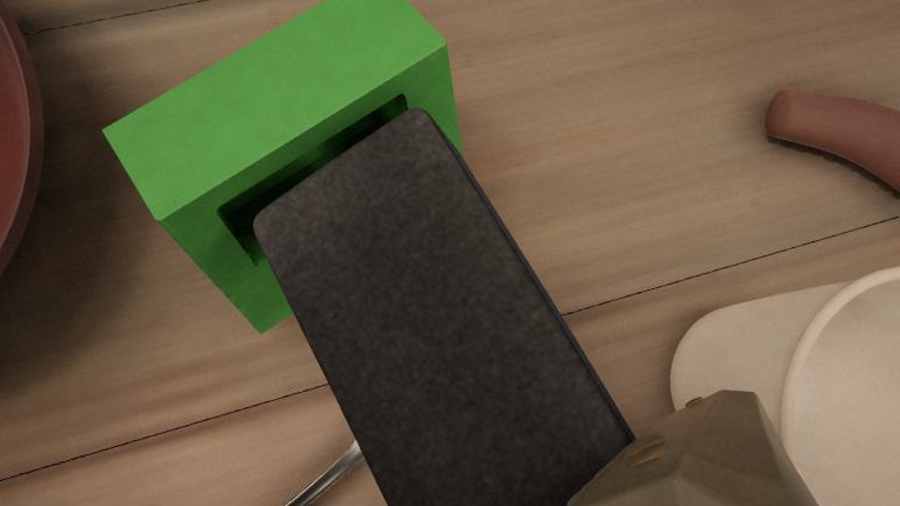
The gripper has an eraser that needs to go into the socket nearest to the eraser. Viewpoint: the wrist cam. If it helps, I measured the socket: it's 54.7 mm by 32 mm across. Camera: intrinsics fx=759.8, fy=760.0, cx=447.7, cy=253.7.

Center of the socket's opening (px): [327, 183]
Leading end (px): [353, 173]
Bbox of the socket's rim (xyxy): [213, 91, 421, 267]
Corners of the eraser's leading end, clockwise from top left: [249, 211], [414, 100], [447, 140], [302, 235]
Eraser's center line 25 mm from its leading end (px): [398, 255]
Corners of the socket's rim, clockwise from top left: [213, 210], [404, 91], [421, 162], [257, 267]
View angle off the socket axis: 56°
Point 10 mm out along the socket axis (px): [347, 210]
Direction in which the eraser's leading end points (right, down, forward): [-0.48, -0.83, 0.30]
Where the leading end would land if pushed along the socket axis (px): [342, 159]

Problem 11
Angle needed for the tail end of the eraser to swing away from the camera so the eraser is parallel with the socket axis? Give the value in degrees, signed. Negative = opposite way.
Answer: -7

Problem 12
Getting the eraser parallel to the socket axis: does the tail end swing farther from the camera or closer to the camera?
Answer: Closer

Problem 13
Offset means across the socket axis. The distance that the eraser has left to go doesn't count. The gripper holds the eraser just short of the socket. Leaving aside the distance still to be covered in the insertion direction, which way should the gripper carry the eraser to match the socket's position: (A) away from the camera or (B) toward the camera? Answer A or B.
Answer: A

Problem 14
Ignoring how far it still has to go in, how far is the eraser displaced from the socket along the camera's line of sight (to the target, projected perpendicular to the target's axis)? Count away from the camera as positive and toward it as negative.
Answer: -5.0 mm

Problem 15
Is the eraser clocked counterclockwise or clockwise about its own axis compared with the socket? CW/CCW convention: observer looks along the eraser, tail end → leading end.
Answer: Counterclockwise

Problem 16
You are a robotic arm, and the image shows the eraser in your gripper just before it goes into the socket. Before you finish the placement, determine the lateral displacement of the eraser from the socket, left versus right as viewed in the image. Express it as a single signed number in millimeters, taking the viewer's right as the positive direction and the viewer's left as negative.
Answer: +6.9 mm

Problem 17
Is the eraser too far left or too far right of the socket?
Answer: right

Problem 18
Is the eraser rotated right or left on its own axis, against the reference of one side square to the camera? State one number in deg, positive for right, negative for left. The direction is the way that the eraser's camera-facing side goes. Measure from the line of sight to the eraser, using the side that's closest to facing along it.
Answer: -11

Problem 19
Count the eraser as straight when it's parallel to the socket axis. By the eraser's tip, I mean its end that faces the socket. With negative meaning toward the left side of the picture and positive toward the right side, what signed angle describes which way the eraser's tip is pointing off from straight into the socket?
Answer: +8°

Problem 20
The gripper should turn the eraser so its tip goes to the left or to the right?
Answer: So the tip goes to the left.
